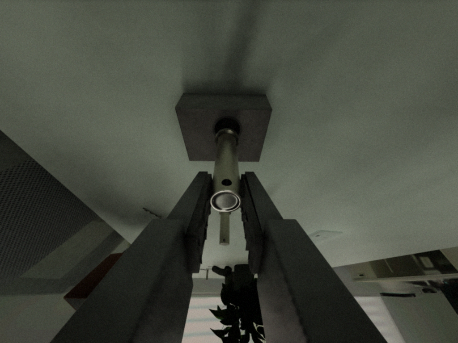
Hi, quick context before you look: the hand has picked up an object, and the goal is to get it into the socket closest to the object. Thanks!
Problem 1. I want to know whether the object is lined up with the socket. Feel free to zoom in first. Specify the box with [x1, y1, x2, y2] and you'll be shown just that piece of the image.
[160, 80, 300, 220]
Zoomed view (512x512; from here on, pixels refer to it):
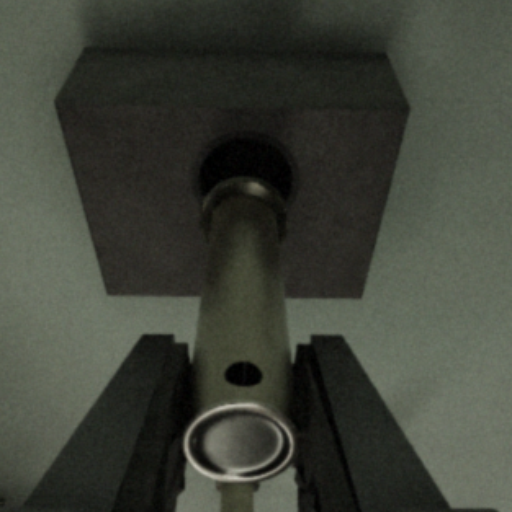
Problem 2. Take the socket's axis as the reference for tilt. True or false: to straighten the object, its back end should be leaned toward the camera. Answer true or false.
false
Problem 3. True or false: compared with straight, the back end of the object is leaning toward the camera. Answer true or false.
true
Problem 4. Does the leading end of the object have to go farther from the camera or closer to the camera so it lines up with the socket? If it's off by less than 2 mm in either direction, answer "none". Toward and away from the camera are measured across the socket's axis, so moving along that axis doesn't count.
none
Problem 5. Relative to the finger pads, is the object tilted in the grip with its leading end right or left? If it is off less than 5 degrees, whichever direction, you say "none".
none
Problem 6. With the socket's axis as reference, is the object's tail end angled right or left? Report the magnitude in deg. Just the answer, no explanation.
0 degrees
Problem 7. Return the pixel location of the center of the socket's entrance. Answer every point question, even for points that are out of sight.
[245, 182]
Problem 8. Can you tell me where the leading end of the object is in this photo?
[244, 219]
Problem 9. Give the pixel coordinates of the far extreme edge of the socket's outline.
[244, 221]
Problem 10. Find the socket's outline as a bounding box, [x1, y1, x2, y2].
[198, 138, 292, 221]
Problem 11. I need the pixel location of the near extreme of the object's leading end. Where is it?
[244, 175]
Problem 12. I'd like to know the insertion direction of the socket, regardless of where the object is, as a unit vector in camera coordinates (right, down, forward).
[0.00, -0.75, 0.66]
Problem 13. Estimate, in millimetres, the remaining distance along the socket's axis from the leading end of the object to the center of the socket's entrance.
13.8 mm
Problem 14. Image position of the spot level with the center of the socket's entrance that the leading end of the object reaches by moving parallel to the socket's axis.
[244, 183]
